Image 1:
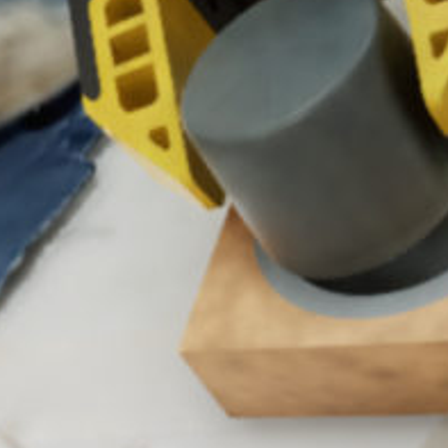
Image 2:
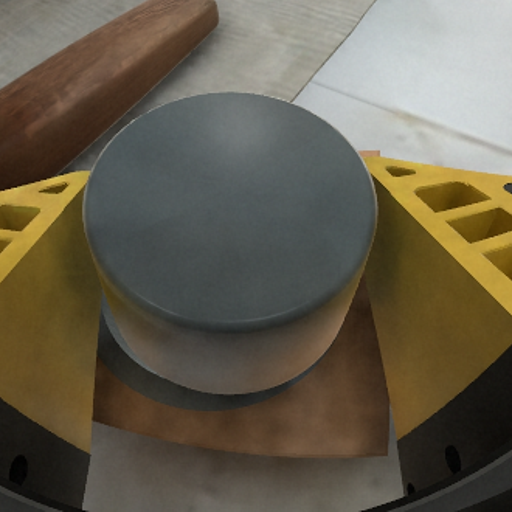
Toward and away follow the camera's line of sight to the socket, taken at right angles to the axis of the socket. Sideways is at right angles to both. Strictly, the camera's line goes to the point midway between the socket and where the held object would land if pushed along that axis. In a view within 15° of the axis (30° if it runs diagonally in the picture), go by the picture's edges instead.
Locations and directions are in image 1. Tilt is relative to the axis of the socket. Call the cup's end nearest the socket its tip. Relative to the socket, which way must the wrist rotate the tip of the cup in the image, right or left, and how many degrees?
Left, 9 degrees

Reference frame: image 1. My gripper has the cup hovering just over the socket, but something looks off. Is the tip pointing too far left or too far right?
Too far right.

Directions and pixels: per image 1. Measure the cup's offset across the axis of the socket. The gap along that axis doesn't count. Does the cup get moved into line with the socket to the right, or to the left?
right

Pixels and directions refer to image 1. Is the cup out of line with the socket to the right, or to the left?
left

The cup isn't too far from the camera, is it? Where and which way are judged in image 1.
Yes, it is.

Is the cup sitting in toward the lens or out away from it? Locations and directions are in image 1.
out

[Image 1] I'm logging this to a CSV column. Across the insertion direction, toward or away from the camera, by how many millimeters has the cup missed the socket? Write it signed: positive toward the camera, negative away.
-5.2
